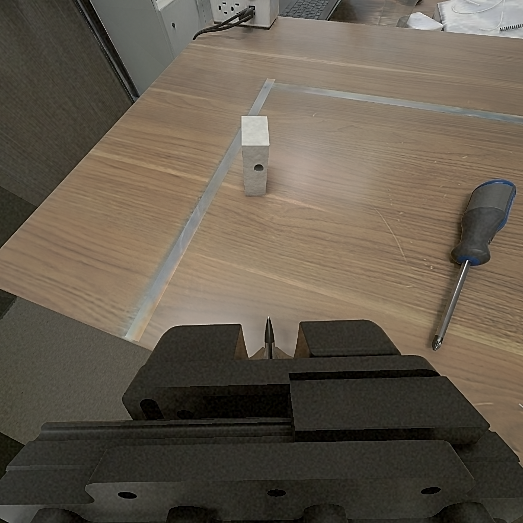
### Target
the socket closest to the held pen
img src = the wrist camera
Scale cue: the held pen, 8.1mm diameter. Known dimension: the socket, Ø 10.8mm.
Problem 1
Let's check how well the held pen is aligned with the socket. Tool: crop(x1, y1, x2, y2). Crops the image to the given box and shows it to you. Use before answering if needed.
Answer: crop(110, 130, 410, 430)
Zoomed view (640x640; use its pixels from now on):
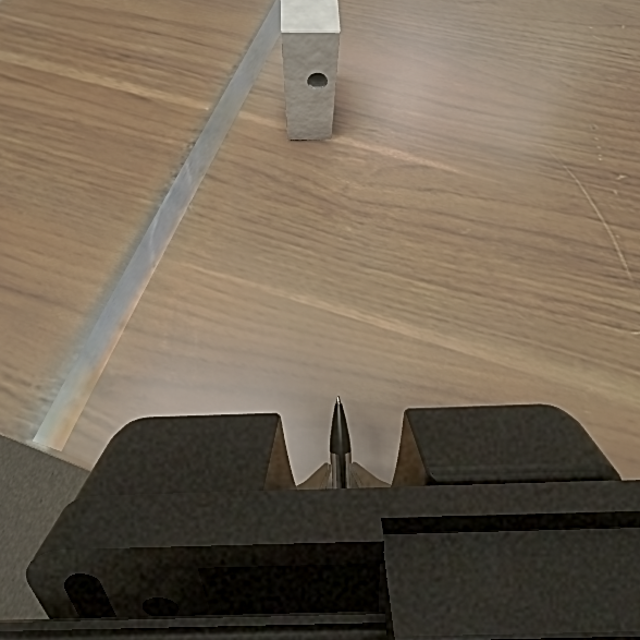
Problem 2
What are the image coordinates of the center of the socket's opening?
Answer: (317, 81)
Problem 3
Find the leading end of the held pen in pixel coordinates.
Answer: (338, 395)
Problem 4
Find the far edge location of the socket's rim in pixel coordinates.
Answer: (317, 89)
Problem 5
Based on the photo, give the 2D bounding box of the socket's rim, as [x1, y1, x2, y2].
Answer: [307, 72, 327, 89]
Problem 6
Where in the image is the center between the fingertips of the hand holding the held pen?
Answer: (339, 472)
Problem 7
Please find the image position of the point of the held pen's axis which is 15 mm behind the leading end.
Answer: (339, 437)
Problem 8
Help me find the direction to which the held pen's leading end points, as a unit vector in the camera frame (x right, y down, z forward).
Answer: [-0.04, -0.99, 0.10]
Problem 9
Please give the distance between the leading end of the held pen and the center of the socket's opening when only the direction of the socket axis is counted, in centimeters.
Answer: 16.11
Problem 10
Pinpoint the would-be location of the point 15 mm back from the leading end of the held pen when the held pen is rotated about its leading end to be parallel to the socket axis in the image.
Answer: (340, 438)
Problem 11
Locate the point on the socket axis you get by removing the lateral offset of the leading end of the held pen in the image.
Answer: (333, 396)
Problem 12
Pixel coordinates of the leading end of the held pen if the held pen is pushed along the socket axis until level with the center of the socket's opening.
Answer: (320, 77)
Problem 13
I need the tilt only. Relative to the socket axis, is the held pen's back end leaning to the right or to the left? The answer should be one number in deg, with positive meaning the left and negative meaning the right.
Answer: 0.8
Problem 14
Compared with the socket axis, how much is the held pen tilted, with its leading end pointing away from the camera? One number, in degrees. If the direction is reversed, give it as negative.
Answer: -16.2
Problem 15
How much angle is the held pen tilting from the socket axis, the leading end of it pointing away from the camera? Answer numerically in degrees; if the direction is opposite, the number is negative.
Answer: -16.2
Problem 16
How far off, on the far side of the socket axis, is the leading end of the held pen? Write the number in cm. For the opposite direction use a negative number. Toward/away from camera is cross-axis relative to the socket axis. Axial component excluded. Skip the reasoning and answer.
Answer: -0.26
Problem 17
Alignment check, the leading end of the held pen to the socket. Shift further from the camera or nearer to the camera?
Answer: further
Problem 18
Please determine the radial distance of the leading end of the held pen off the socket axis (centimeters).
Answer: 0.32
